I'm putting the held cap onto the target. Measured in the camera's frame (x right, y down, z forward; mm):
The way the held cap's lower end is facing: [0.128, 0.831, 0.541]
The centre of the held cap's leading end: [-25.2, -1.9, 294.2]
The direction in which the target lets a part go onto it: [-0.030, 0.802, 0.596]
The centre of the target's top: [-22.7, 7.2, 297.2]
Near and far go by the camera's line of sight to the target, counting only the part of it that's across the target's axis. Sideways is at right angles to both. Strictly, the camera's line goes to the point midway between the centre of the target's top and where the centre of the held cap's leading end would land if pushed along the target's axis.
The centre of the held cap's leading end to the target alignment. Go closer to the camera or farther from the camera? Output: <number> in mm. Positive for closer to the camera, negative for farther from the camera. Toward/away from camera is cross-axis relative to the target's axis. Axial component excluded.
3.2

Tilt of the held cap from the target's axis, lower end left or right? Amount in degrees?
right, 9°

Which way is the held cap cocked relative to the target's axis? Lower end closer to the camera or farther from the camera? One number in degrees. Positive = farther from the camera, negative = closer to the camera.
-4

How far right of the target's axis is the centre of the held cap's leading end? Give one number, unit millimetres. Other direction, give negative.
-2.6
